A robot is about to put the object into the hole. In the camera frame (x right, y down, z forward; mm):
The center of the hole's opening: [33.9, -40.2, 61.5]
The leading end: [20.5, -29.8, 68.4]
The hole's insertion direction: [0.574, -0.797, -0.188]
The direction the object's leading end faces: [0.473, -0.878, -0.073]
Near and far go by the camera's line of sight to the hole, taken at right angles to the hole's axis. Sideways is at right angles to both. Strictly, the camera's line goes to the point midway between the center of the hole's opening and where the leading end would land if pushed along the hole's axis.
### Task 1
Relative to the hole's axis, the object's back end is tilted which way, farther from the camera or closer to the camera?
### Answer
Closer
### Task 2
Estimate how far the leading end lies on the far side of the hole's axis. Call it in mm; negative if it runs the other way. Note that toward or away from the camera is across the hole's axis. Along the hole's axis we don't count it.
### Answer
+3.6
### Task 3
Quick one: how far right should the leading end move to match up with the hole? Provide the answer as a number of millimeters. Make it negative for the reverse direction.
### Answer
+4.8
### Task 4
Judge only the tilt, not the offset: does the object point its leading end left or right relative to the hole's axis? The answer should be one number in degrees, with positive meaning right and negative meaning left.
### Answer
-7.6
